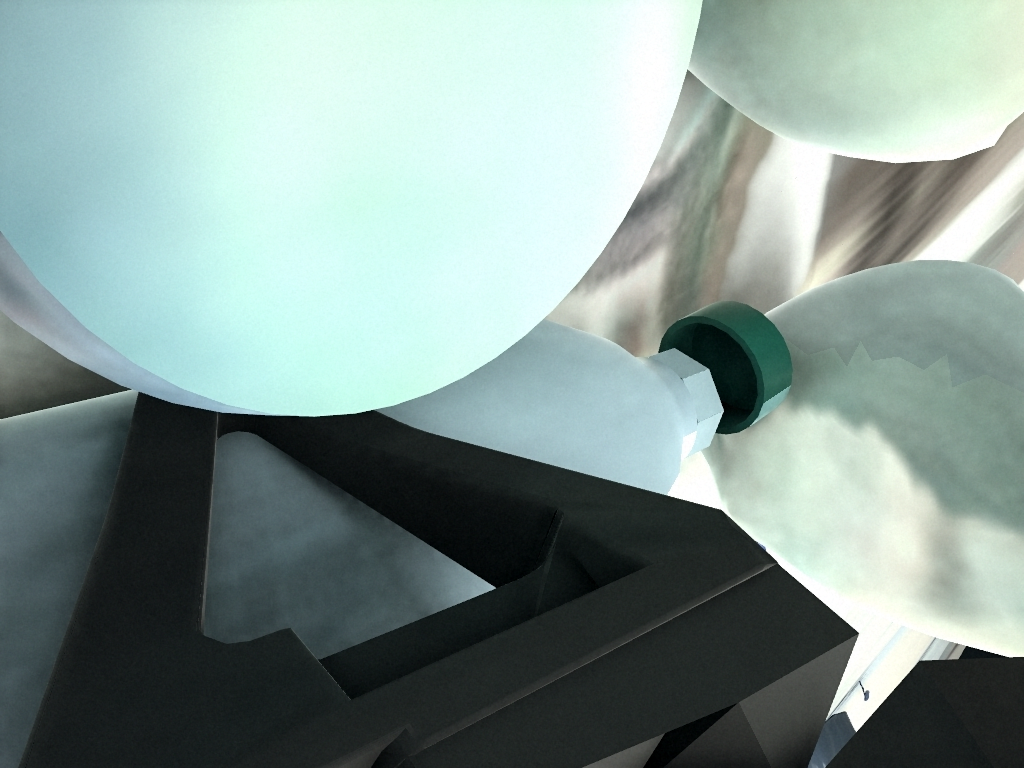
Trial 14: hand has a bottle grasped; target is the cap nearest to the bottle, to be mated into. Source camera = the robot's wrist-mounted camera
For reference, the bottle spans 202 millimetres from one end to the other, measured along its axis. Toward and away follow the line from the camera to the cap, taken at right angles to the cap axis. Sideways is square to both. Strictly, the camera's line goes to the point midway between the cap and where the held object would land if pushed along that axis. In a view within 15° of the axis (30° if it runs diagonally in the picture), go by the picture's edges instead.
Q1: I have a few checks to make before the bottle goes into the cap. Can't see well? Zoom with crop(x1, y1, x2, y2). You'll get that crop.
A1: crop(500, 270, 820, 590)
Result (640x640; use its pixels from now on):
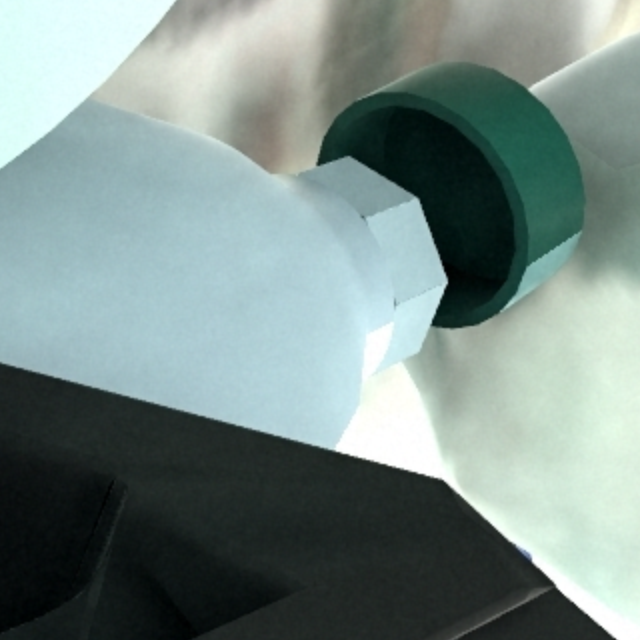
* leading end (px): [351, 263]
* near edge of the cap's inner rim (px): [492, 166]
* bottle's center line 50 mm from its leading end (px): [84, 374]
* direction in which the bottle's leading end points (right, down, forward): [0.73, -0.23, 0.65]
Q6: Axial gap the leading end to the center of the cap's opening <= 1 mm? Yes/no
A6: no
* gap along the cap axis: 11.9 mm
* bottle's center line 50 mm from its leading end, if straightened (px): [75, 429]
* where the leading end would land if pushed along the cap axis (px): [406, 229]
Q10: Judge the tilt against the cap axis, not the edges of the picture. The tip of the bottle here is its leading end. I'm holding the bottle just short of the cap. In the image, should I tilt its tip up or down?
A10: Up
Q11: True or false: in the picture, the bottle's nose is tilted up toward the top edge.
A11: False
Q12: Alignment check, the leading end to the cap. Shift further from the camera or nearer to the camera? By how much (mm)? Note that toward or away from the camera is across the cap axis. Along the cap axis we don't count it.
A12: nearer, 3.2 mm
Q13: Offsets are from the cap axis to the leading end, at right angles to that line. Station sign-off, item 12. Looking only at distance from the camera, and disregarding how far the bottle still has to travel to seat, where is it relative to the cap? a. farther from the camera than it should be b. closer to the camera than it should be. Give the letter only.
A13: a
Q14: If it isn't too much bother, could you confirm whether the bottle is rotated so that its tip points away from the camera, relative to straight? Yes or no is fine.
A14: Yes
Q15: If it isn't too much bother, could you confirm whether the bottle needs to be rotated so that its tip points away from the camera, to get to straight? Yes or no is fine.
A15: No
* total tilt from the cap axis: 9°
